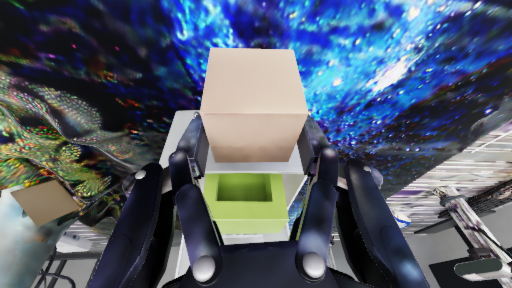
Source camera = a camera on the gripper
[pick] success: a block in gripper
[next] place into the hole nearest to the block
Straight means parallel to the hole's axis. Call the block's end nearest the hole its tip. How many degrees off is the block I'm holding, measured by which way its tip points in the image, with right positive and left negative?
4.1°

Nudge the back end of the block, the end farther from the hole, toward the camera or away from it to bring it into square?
Away from it

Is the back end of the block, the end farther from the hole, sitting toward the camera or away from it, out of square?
Toward the camera

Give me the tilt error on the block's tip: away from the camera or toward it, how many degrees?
Away from the camera, 8.9°
